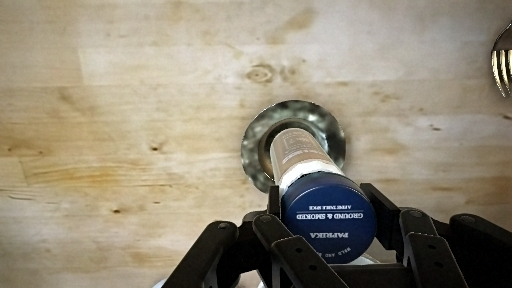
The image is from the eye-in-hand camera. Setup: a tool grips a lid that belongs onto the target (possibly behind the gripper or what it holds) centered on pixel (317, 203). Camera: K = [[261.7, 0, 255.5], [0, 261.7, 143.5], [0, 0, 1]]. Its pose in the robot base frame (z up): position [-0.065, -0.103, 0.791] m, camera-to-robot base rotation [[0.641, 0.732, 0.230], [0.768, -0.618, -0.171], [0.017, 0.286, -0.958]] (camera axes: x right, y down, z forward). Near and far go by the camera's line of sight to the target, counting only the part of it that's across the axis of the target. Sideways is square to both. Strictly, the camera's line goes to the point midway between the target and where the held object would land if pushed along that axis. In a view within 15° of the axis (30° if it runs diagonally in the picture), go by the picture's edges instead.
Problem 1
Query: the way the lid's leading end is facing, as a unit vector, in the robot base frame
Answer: [0.06, 0.02, -1.00]

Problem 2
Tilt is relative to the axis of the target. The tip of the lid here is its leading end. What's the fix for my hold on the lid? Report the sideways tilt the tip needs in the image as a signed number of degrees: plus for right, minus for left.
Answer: -2°
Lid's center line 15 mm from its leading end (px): (328, 227)

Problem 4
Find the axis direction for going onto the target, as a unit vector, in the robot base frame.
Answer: [0.00, 0.00, -1.00]
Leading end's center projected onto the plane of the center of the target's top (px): (320, 207)

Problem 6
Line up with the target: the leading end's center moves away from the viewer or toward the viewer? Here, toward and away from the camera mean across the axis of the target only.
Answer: Toward

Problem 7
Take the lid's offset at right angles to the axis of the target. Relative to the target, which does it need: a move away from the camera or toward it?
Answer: toward

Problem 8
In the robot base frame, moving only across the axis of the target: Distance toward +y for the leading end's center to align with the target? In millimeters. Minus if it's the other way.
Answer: 0.6

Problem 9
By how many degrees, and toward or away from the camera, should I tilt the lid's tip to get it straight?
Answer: 3 degrees, toward the camera.

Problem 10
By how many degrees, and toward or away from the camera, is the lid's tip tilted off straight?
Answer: 3 degrees, away from the camera.
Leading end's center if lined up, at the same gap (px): (320, 208)
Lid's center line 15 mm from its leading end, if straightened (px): (330, 228)

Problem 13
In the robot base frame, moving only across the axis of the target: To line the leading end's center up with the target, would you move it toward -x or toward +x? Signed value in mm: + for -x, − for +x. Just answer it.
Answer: 3.5
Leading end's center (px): (322, 213)
